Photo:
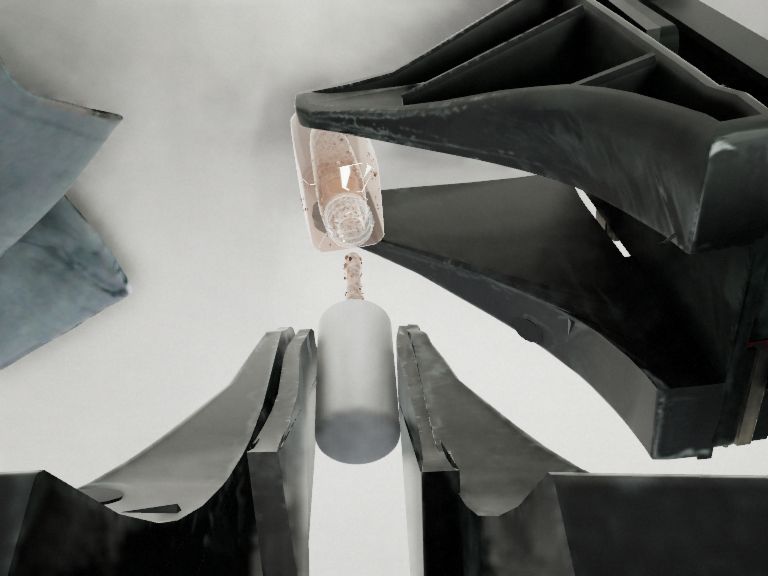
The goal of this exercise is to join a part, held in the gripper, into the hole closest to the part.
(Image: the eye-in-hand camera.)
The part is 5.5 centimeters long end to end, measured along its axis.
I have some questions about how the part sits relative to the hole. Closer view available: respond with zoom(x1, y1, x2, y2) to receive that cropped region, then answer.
zoom(260, 200, 430, 370)
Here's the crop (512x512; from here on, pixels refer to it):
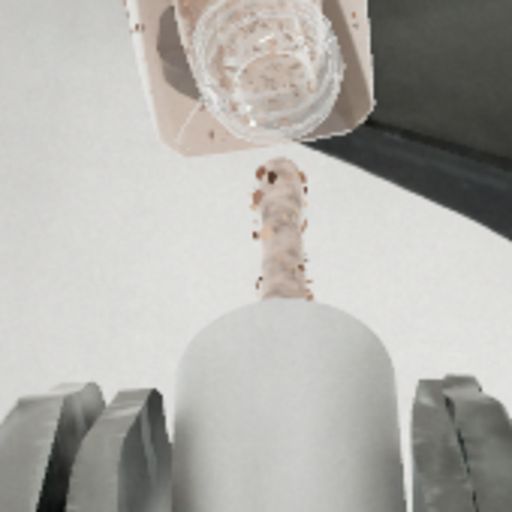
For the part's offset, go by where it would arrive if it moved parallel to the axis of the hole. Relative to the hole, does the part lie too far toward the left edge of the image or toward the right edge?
It lies too far toward the left edge.
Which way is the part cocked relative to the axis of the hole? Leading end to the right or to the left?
Right
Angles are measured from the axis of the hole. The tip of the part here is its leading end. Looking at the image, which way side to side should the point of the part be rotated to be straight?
Left
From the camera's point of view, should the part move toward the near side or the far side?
Toward the far side.
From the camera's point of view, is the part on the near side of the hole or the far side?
The near side.
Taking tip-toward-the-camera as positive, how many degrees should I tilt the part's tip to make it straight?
-2 degrees
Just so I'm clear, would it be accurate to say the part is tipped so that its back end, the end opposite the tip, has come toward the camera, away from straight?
No
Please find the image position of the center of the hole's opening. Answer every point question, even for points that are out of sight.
[274, 89]
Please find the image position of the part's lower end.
[278, 174]
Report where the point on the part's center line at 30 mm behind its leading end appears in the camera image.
[285, 437]
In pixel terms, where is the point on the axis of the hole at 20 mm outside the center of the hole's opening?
[310, 223]
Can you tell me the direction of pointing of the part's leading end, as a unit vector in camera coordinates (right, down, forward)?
[-0.05, -0.60, 0.80]
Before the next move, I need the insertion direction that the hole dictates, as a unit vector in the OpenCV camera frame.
[-0.17, -0.55, 0.82]
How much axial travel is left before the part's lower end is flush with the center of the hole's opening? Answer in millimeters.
14 mm
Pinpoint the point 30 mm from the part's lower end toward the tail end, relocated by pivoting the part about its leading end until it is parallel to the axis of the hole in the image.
[339, 416]
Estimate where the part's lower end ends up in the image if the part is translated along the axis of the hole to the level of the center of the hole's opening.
[255, 85]
